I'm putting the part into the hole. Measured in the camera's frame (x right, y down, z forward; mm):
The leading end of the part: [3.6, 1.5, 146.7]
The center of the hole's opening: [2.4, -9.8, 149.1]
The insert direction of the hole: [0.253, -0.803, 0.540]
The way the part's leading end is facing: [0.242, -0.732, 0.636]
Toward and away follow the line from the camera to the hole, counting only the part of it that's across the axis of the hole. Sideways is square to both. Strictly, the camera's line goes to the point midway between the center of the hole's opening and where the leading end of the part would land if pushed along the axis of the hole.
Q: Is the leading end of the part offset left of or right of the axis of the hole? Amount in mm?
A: right, 4 mm
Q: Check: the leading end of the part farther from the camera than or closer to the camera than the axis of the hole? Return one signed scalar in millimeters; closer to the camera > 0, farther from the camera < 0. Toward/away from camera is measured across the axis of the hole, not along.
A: -4
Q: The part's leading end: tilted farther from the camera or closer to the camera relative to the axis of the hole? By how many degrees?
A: farther, 6.8 deg
